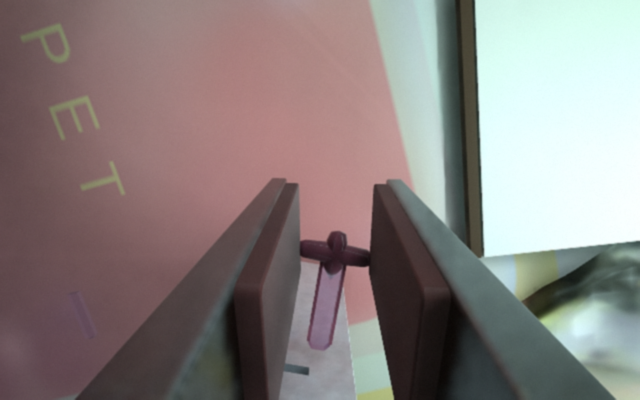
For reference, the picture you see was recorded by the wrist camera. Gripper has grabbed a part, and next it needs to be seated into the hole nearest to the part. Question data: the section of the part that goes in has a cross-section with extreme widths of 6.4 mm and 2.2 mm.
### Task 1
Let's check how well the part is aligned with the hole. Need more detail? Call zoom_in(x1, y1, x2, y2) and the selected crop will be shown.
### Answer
zoom_in(200, 190, 410, 400)
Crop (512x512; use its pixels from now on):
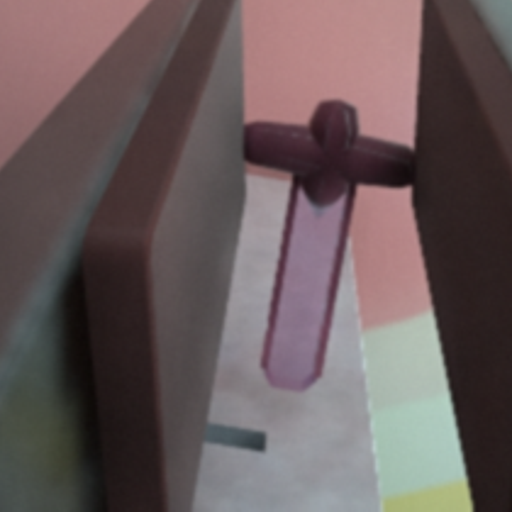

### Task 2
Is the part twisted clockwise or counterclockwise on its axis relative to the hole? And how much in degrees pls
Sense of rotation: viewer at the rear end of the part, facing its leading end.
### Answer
0 deg

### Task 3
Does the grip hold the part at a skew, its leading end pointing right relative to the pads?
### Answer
No

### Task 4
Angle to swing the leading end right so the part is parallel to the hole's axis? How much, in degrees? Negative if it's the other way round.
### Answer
-1

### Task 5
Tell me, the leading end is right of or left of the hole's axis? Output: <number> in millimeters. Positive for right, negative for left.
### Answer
4.7

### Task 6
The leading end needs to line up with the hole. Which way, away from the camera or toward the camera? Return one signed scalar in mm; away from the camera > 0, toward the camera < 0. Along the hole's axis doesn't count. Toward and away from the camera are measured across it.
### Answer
-3.8

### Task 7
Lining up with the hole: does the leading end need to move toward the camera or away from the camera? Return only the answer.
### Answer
Toward

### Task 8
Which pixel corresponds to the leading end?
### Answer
(287, 384)

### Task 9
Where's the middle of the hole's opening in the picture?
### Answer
(231, 436)

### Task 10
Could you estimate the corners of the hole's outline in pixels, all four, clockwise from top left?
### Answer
(199, 421), (266, 432), (265, 452), (195, 440)

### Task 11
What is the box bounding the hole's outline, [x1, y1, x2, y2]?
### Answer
[195, 421, 266, 452]

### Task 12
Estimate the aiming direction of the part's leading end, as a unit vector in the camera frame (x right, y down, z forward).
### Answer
[-0.16, 0.97, 0.16]

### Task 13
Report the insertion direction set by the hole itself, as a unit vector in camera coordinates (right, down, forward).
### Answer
[-0.17, 0.97, 0.16]

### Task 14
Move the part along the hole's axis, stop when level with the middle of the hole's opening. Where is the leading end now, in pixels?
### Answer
(280, 421)
